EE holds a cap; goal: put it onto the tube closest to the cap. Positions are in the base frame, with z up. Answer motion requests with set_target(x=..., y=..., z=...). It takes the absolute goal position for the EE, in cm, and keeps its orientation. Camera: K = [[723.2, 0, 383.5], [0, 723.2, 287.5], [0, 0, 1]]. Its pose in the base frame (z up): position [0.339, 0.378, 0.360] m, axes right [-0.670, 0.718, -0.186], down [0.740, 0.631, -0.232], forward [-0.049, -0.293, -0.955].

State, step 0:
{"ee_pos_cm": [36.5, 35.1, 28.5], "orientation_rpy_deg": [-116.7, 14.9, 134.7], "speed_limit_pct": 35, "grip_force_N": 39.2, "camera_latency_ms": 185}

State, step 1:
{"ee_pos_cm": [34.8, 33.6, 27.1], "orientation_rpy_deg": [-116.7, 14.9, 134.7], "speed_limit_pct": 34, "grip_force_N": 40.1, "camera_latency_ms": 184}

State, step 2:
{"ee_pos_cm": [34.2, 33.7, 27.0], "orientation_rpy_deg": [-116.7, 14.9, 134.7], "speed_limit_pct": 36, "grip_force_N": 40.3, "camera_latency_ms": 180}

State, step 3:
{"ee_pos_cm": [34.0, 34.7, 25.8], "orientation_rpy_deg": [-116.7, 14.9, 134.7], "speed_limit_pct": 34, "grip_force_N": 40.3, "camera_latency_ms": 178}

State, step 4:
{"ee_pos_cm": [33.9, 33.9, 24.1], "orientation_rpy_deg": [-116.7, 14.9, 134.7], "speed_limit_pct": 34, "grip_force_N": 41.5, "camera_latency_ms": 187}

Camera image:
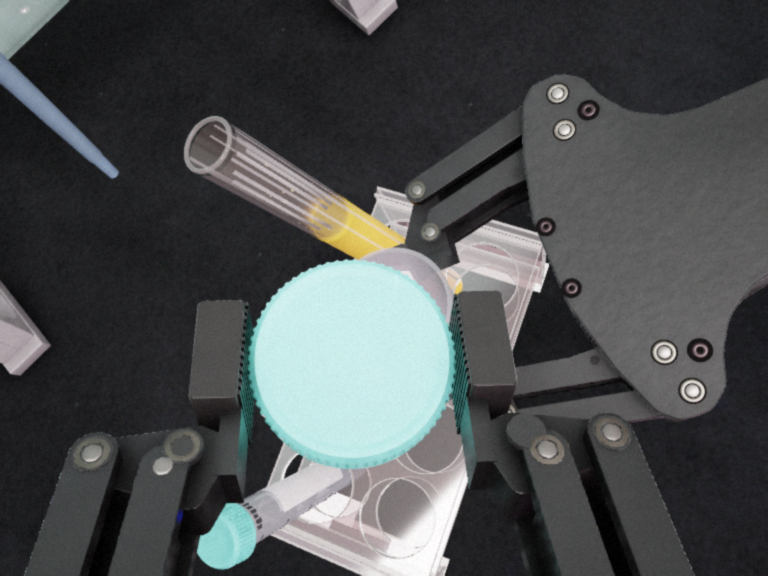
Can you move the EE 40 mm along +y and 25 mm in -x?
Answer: set_target(x=31.4, y=37.9, z=24.1)

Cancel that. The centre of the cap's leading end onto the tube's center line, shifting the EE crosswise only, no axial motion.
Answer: set_target(x=32.5, y=32.6, z=24.1)

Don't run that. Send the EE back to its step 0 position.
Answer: set_target(x=36.5, y=35.1, z=28.5)
